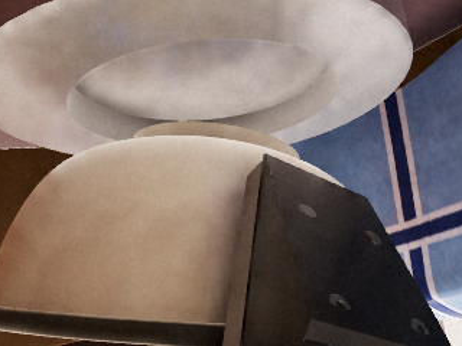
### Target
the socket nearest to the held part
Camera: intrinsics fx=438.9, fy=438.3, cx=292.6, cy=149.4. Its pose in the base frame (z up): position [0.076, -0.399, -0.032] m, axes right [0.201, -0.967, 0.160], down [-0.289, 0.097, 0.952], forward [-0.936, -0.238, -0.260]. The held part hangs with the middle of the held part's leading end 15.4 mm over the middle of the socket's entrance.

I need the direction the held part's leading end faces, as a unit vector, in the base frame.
[-0.03, -0.23, -0.97]
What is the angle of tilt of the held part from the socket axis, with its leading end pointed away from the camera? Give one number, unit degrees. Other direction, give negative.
3
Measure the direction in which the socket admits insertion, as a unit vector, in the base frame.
[0.00, 0.00, -1.00]
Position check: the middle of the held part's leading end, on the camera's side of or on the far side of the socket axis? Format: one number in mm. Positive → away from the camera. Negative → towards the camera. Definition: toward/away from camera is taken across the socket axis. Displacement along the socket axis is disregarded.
1.8
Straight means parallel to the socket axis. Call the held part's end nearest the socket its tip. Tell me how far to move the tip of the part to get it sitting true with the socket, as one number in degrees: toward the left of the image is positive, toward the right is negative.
13°
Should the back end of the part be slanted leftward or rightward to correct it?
It should be slanted rightward.
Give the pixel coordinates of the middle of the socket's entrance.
(212, 106)
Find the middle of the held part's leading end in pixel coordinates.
(218, 154)
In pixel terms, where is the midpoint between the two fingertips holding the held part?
(294, 208)
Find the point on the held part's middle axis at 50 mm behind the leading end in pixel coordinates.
(196, 325)
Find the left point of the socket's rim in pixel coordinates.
(74, 120)
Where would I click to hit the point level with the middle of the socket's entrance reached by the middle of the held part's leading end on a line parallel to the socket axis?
(212, 108)
